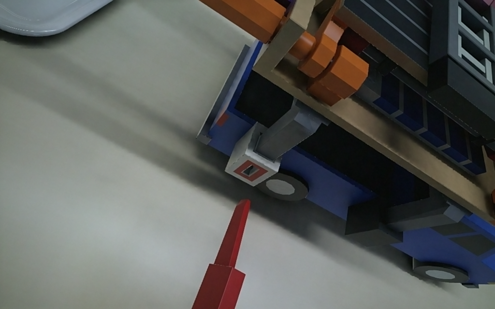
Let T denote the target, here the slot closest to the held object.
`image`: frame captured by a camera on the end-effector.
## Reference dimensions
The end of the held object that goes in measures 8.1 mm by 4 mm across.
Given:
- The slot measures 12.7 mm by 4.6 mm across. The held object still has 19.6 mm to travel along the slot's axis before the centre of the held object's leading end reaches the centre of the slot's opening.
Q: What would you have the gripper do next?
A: Roll the held object 18° anticlockwise, as seen from its rear end. Move the held object 3.3 mm to the left and 2.7 mm further from the camera. Then slide it straight in.
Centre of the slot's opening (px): x=250, y=171
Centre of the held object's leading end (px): x=245, y=200
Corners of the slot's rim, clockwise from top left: x=241, y=172, x=251, y=165, x=259, y=169, x=248, y=176
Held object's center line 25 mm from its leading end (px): x=229, y=243
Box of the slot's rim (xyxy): [241, 165, 259, 176]
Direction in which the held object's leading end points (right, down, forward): [0.32, -0.80, 0.51]
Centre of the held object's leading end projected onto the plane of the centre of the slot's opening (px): x=256, y=171
